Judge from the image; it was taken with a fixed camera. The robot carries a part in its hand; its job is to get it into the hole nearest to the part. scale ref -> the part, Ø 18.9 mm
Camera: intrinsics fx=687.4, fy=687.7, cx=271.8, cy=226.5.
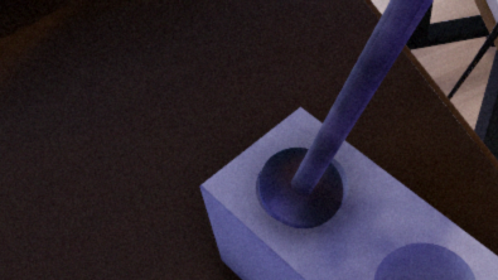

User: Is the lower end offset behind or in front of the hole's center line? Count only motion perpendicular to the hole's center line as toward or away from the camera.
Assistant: in front

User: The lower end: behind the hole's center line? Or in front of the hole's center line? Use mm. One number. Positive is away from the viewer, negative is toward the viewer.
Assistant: -3.8

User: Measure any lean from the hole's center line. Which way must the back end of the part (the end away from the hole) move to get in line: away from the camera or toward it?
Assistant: Away from the camera

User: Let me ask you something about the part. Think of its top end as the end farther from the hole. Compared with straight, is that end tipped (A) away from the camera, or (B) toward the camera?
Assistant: B

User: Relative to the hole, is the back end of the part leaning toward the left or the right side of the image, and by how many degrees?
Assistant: Toward the right side, 15 degrees

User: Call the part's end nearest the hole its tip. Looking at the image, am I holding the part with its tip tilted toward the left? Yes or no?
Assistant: Yes
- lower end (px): [300, 189]
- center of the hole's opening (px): [301, 185]
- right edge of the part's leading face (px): [341, 190]
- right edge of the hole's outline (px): [348, 182]
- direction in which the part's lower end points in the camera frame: [-0.20, 0.34, 0.92]
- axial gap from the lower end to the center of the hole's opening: 4.4 mm
